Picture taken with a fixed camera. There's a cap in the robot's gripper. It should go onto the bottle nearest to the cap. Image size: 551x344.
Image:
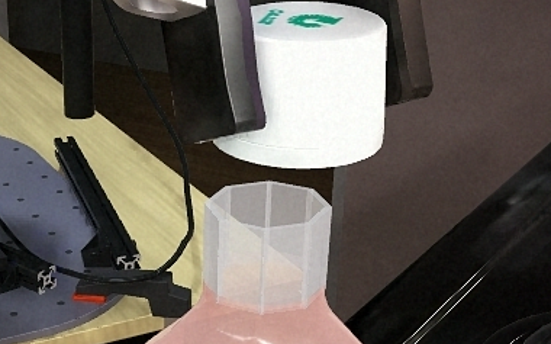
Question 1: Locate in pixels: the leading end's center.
(295, 138)
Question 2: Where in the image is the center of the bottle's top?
(267, 204)
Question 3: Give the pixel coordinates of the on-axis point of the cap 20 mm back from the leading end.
(303, 37)
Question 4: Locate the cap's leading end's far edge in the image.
(296, 110)
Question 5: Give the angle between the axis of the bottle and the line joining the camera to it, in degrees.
66.5°
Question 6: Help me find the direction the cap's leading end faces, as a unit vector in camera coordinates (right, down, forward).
[0.04, 0.87, 0.49]
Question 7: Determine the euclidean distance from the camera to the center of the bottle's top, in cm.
26.6 cm
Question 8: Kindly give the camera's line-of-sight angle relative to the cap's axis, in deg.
69.6°
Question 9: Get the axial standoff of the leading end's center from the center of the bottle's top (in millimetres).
22.5 mm
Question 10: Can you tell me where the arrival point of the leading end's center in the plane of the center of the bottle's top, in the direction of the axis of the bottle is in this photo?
(289, 241)
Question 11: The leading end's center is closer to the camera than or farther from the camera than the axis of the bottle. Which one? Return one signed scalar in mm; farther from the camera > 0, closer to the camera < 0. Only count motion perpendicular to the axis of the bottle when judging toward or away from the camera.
-18.6
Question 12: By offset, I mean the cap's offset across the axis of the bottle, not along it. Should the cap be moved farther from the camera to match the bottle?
Yes
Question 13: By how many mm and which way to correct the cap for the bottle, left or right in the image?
5.0 mm left
